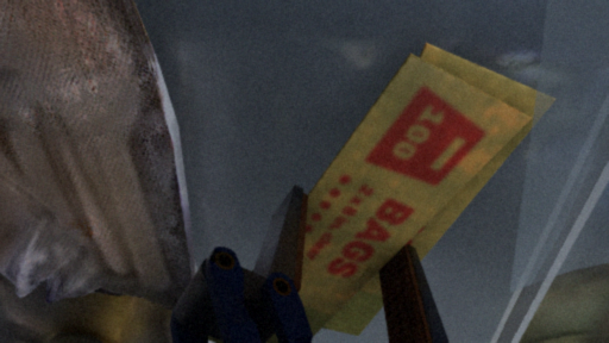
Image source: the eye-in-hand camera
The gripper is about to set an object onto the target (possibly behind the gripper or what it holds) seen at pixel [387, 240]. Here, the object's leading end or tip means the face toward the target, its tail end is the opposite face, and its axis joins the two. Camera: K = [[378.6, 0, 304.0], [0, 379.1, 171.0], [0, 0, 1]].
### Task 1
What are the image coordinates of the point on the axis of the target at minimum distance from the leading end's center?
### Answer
(389, 262)
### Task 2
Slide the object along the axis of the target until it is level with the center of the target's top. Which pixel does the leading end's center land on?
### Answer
(333, 228)
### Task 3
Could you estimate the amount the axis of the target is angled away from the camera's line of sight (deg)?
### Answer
48
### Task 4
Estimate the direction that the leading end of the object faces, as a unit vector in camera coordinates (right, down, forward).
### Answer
[0.05, -0.52, 0.85]
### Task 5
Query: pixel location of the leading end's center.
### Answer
(332, 249)
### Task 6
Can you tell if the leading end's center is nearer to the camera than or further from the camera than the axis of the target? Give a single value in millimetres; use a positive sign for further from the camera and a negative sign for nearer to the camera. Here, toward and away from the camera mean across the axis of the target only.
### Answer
-8
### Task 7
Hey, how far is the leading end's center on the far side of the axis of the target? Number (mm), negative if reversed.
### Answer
-8
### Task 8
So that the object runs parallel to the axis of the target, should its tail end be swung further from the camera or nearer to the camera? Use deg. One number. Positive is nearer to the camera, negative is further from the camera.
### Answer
-6
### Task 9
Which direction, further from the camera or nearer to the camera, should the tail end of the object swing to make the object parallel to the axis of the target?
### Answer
further
